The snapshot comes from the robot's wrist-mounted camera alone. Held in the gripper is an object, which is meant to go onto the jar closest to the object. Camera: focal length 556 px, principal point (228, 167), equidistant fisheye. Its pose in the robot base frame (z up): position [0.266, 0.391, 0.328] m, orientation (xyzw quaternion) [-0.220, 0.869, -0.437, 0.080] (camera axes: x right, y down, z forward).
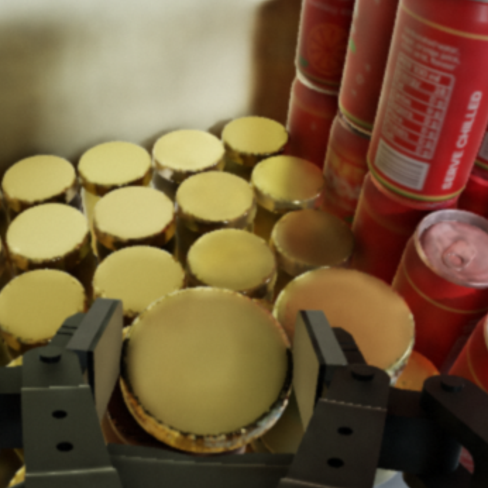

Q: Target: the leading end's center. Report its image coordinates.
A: (206, 372)
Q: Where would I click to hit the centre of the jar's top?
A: (172, 379)
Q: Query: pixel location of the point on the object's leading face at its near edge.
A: (208, 453)
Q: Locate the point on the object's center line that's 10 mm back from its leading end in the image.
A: (206, 358)
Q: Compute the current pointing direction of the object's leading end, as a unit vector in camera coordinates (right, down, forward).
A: [-0.06, 0.71, 0.70]
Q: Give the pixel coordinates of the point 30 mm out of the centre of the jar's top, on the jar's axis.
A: (170, 322)
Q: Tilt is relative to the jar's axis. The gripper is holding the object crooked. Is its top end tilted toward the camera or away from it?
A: toward
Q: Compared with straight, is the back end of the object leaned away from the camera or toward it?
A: Toward the camera
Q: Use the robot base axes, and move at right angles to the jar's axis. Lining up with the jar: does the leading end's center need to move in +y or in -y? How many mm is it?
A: +y, 5 mm
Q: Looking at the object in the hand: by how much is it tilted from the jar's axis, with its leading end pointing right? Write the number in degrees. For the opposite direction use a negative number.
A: 0.2
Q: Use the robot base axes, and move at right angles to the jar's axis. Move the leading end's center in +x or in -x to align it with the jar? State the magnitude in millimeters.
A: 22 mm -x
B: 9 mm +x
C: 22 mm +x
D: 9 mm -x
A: B
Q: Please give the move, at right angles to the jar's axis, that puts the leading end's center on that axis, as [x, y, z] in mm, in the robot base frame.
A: [8.8, 4.8, 0.0]
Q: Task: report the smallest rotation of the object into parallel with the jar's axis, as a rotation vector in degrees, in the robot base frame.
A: [6, 3, 0]
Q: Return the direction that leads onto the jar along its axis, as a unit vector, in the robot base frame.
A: [0.00, 0.00, -1.00]
